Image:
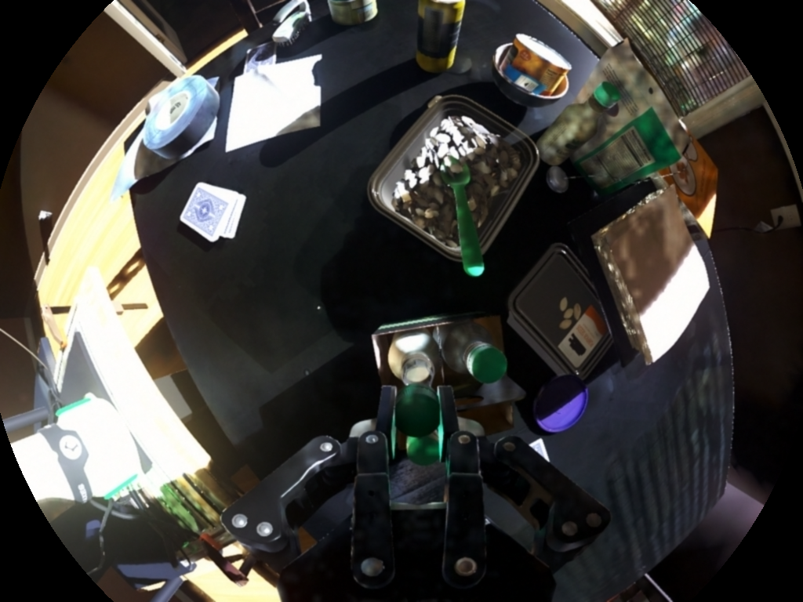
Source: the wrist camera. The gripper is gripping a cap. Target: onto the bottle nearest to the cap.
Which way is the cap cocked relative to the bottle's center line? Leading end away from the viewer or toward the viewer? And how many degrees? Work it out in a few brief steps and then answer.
Leading end at (416, 403)
10 mm back along its center line: (417, 411)
If it were straight, that would be at (417, 410)
The difference has a component of 0.7 px away from the viewer
At about 1.72 px/mm, that's 0.7 / 1.72 = 0.4 mm
Its rear end leans asin(0.4 / 10) = 2° that way, so its leading end points toward the viewer
Answer: toward, 2 deg

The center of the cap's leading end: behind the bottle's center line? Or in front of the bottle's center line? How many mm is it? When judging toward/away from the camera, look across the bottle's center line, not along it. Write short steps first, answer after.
Leading end at (416, 403), bottle at (418, 378)
Gap along the axis ≈ 36.0 mm
Pushed straight on, it lands at (414, 384)
Its miss has a component of 4.8 px away from the viewer
Scale that way ≈ 1.4 px/mm
Offset = 4.8 / 1.4 = 3.4 mm
Answer: behind, 3.4 mm

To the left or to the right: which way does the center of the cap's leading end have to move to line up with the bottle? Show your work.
Leading end at (416, 403), bottle at (418, 378)
Gap along the axis ≈ 36.0 mm
Pushed straight on, it lands at (414, 384)
Its miss has a component of 4.6 px to the left
Scale that way ≈ 1.49 px/mm
Offset = 4.6 / 1.49 = 3.1 mm
Answer: right
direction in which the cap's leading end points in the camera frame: [0.04, -0.06, 1.00]
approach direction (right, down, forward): [0.01, -0.02, 1.00]
